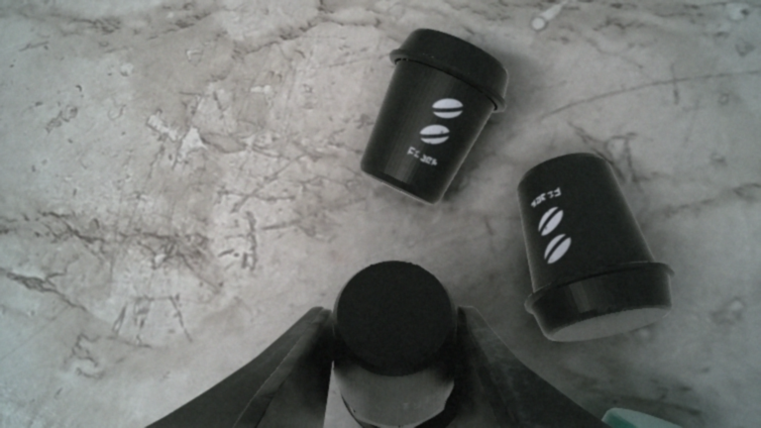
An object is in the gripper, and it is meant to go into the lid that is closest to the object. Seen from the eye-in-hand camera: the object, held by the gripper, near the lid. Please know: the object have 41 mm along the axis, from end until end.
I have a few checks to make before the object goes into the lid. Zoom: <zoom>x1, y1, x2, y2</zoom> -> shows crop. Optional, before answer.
<zoom>300, 208, 520, 428</zoom>
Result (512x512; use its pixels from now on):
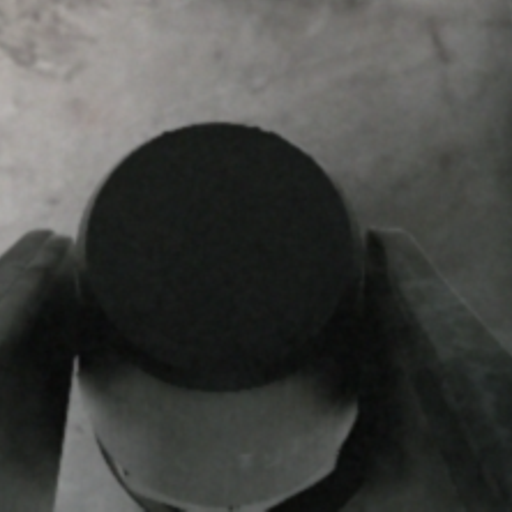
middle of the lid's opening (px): [236, 381]
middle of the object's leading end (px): [221, 381]
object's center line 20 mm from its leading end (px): [220, 320]
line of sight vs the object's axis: 17.2°
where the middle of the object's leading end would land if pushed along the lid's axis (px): [231, 381]
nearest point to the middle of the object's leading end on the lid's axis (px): [226, 381]
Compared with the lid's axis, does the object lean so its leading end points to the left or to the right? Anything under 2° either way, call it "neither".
left
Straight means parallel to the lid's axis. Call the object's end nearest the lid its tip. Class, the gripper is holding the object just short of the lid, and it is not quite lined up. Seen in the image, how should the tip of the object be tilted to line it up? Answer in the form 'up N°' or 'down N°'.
up 17.8°
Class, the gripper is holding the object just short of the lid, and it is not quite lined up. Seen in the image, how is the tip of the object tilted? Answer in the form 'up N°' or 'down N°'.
down 17.8°
